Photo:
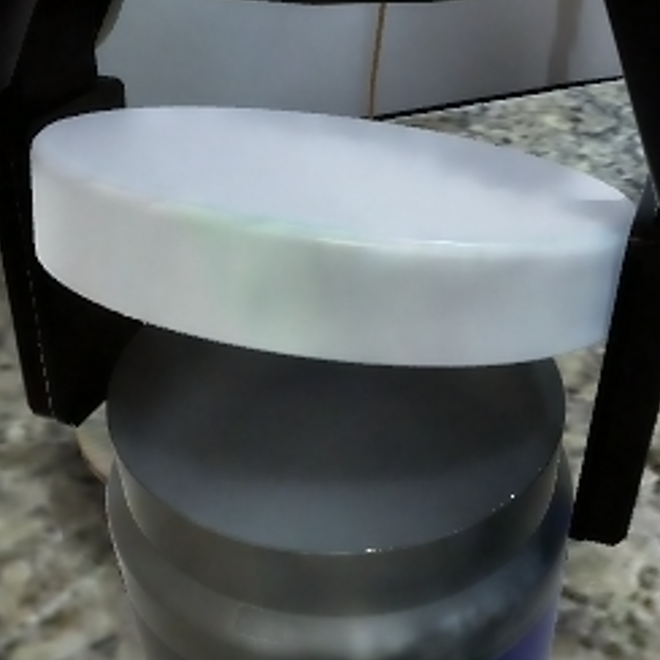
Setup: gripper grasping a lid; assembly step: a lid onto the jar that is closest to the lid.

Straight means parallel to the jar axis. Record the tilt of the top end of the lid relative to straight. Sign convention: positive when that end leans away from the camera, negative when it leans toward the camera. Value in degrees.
18°

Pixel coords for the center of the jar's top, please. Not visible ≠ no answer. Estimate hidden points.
(338, 382)

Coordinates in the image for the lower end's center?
(340, 264)

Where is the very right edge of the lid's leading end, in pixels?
(620, 296)

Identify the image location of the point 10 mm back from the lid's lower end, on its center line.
(348, 172)

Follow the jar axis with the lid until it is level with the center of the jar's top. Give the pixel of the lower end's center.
(342, 384)

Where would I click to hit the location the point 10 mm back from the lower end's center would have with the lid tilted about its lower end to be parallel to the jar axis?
(338, 182)

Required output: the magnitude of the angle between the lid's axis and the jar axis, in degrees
19 deg

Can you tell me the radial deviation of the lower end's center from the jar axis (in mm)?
0.7 mm
